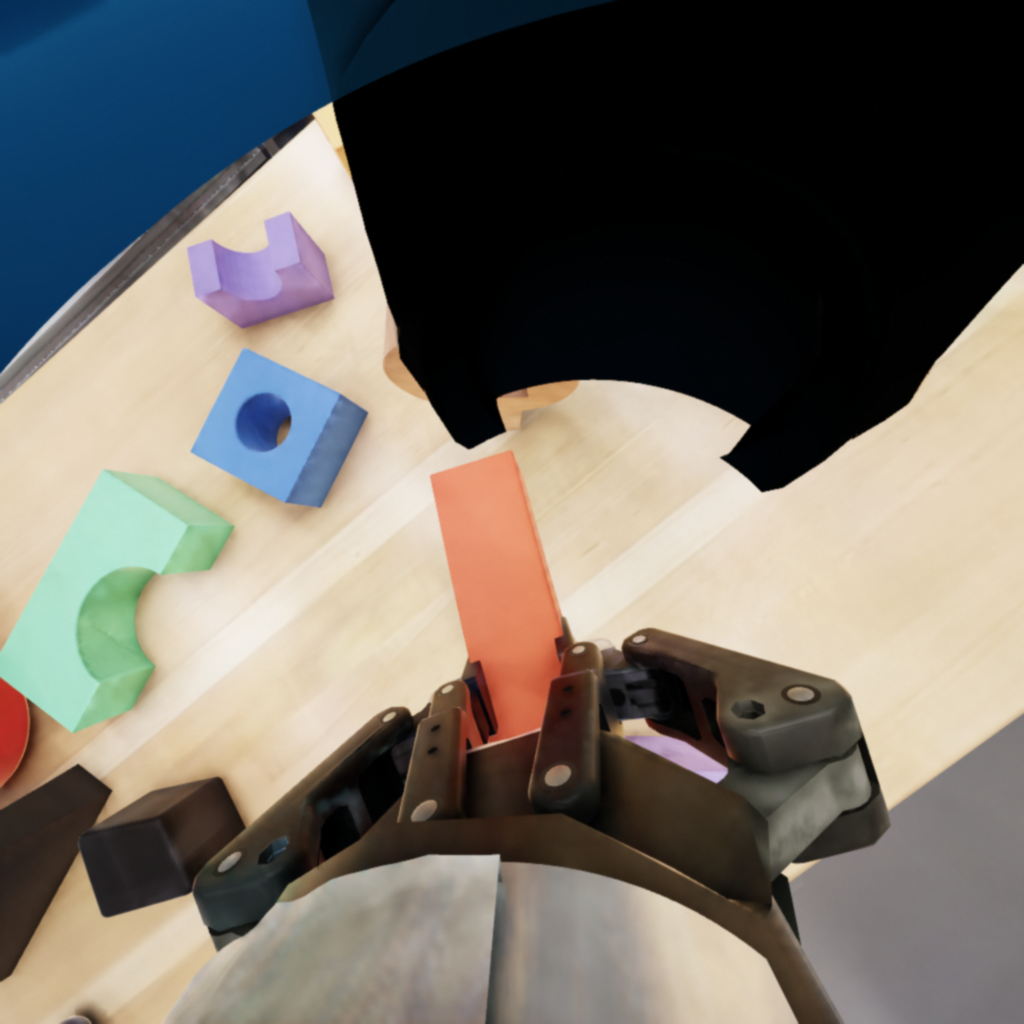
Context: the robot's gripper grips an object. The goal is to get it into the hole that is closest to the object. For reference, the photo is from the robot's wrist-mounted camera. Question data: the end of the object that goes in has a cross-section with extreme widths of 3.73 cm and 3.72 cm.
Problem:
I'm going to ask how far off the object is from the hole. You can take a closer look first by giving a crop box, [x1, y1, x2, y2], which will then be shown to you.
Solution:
[240, 270, 810, 840]
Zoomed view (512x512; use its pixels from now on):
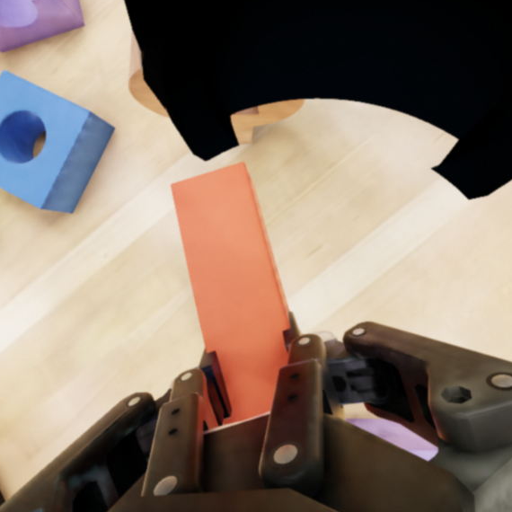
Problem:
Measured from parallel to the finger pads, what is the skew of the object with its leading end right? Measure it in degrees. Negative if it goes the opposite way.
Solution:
+2.6
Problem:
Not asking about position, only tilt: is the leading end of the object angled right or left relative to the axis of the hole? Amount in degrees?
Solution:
left, 16.0°
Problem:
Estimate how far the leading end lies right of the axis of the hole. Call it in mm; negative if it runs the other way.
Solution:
+0.9
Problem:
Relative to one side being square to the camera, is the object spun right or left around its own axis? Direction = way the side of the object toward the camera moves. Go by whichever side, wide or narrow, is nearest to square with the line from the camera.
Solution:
left
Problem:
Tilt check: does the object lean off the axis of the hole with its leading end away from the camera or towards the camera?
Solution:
away
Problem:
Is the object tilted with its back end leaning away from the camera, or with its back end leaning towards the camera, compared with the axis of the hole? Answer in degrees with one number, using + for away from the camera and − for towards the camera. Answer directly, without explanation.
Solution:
-13.8
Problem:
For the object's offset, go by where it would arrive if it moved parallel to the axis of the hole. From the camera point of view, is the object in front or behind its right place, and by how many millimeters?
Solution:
Behind, 2.2 mm
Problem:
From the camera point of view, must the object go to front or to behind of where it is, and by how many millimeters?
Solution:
To front, 2.2 mm
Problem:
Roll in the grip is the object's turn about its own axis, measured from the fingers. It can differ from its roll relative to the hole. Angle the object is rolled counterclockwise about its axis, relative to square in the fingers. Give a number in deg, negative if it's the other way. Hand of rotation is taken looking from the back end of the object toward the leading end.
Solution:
+0.3
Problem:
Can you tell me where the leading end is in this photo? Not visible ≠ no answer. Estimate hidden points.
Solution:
[215, 184]
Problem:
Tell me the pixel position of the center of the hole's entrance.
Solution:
[218, 101]
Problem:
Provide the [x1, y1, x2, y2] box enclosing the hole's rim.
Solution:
[168, 84, 259, 114]
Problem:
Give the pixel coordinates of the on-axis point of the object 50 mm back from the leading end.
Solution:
[239, 279]
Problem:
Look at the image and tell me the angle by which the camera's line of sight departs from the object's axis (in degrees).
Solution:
68.6°
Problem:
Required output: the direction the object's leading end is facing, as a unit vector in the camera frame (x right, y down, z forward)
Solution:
[-0.25, -0.93, 0.26]
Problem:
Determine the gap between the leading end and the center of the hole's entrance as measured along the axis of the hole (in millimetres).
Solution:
43.3 mm
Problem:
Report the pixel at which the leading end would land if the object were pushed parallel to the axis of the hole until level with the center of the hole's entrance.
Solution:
[219, 102]
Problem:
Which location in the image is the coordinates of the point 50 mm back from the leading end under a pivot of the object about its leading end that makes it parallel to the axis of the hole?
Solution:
[210, 282]
